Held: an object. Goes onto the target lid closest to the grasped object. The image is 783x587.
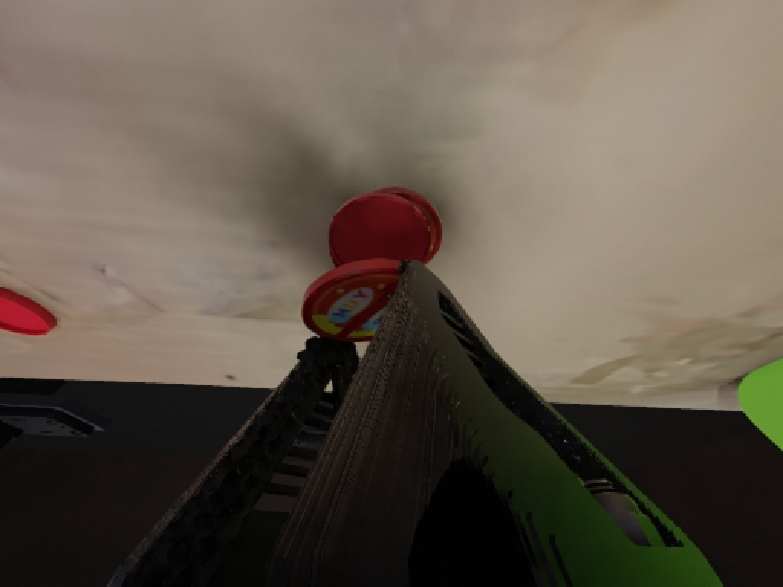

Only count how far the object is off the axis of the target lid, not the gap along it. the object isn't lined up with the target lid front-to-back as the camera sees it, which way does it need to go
forward, toward the camera
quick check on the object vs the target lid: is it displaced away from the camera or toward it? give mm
away from the camera, 2.4 mm
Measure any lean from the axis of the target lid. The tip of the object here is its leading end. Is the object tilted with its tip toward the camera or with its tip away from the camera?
It's tilted 9° with its tip toward the camera.
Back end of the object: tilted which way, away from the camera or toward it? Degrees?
Away from the camera, 9°
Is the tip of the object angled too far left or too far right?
Too far left
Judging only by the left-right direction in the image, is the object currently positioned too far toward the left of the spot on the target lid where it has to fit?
Yes
